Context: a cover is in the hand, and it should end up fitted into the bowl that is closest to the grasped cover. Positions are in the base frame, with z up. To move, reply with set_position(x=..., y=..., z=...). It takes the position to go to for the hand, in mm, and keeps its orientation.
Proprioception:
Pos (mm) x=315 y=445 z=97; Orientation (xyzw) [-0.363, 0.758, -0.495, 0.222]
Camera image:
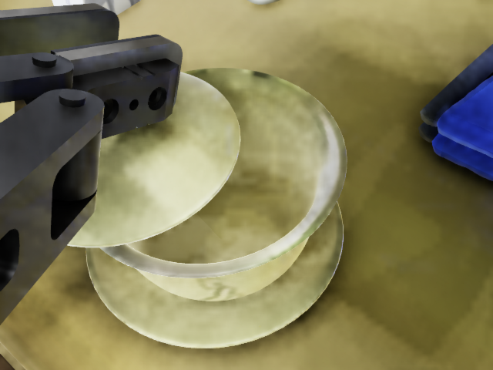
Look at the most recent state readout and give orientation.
[-0.363, 0.758, -0.495, 0.222]
